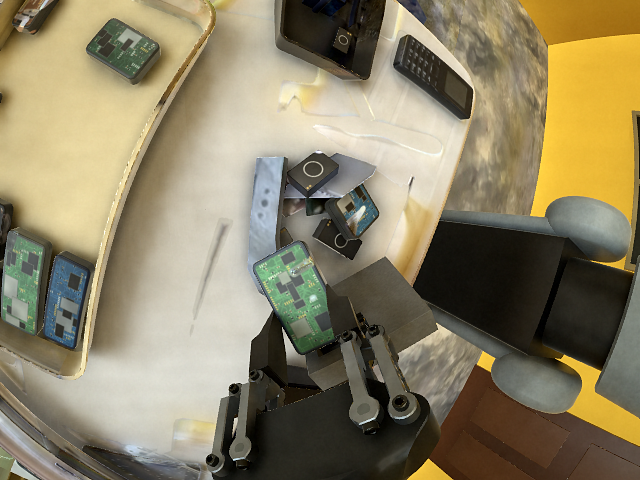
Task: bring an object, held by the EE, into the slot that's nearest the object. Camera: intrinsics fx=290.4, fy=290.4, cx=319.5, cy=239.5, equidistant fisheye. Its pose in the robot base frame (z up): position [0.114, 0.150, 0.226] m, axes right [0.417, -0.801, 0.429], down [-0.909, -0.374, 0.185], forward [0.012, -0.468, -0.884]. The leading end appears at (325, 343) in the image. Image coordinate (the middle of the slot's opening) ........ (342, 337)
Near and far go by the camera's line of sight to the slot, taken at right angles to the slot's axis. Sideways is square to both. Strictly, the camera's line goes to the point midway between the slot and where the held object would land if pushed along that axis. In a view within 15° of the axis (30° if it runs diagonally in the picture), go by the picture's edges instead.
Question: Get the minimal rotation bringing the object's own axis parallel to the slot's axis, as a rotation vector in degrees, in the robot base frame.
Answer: [21, -13, 10]
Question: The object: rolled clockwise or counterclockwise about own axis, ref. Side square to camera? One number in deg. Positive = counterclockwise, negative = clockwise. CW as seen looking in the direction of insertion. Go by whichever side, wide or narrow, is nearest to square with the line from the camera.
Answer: -13
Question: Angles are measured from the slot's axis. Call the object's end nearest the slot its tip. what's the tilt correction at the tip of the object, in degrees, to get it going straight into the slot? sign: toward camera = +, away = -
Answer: -26°
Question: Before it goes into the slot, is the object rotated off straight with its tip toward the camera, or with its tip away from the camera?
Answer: It's rotated with its tip toward the camera.
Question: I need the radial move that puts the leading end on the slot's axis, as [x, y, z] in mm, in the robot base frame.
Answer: [10.0, -6.1, 1.4]
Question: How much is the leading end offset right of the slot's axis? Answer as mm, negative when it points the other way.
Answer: -12
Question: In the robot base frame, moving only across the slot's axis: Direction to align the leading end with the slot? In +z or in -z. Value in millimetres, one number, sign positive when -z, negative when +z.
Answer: -1
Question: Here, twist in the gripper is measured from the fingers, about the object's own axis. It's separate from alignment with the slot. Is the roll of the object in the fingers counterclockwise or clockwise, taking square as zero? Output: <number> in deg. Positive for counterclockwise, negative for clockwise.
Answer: 1
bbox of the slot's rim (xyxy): [314, 316, 371, 357]
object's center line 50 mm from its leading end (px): (291, 280)
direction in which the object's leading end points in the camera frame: [0.46, 0.88, -0.06]
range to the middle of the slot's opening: 20.8 cm
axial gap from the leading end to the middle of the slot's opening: 4 mm
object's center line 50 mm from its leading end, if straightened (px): (288, 292)
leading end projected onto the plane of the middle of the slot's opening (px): (328, 346)
